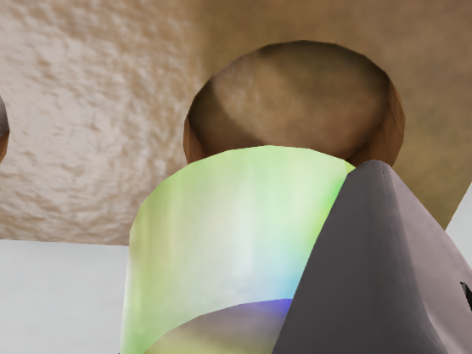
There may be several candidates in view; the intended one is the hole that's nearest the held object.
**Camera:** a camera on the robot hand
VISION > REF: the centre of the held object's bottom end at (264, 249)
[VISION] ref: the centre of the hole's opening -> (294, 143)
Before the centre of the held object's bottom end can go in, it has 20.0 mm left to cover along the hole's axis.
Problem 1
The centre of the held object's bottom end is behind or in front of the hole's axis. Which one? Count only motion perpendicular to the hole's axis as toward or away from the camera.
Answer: In front

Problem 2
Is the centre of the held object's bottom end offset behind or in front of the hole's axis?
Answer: In front

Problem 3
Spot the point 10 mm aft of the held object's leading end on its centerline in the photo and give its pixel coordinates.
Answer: (271, 321)

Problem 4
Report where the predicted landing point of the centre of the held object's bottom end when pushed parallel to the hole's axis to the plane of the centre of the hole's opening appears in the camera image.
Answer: (254, 142)

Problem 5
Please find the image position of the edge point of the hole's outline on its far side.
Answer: (302, 220)

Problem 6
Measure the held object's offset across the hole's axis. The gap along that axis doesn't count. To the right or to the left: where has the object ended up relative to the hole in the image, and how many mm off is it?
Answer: To the left, 6 mm

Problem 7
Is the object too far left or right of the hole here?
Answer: left

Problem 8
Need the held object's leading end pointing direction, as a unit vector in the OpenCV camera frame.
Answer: [-0.08, -0.75, 0.66]

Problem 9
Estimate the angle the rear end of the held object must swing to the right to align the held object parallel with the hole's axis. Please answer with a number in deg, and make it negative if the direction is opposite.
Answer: 0

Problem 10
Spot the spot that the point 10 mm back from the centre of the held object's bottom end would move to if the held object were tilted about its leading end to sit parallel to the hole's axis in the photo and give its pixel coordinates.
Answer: (271, 320)

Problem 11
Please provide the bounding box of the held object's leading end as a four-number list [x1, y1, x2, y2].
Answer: [130, 145, 395, 323]

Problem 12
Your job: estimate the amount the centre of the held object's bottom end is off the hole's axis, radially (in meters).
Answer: 0.006 m
